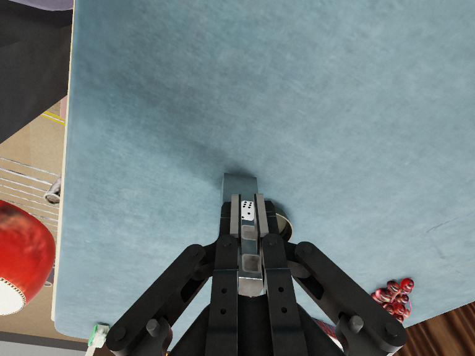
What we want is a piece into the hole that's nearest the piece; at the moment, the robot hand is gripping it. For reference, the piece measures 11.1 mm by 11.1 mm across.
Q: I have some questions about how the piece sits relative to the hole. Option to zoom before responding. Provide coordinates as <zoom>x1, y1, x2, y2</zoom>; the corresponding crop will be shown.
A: <zoom>200, 170, 300, 270</zoom>
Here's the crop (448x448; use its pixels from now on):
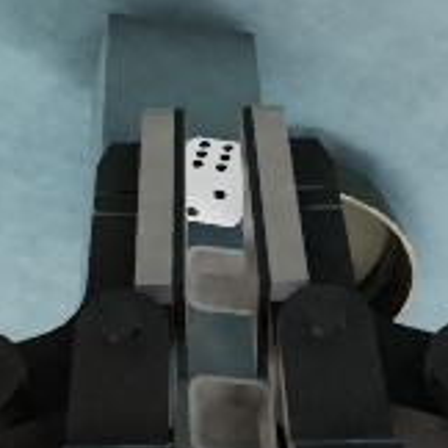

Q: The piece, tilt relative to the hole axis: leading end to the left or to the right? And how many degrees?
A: right, 14 degrees

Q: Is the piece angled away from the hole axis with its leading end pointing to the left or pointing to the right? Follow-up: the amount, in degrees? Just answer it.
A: right, 14 degrees

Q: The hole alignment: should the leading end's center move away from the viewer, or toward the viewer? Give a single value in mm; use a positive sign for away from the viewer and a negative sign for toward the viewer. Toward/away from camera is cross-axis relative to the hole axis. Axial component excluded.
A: 4

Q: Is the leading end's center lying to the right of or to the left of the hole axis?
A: left

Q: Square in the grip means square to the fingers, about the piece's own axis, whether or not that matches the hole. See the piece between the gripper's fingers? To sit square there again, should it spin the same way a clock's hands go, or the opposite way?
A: It should spin the opposite way to a clock's hands, by 15°.

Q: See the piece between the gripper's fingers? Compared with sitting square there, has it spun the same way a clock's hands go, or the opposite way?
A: It has spun the same way as a clock's hands, by 15°.

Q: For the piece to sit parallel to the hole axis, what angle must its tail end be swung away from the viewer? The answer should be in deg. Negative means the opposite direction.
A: -3

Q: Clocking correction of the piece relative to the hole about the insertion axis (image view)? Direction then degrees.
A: CCW 16 deg

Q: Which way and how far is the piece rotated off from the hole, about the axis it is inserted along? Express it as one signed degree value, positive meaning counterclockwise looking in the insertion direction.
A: -16°
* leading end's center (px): [214, 206]
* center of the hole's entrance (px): [225, 279]
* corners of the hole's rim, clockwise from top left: [191, 248], [255, 256], [260, 311], [192, 304]
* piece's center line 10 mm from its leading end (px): [213, 160]
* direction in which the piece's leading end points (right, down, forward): [0.03, 0.83, 0.55]
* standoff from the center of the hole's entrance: 22 mm
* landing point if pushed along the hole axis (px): [187, 285]
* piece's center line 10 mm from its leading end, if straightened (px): [227, 166]
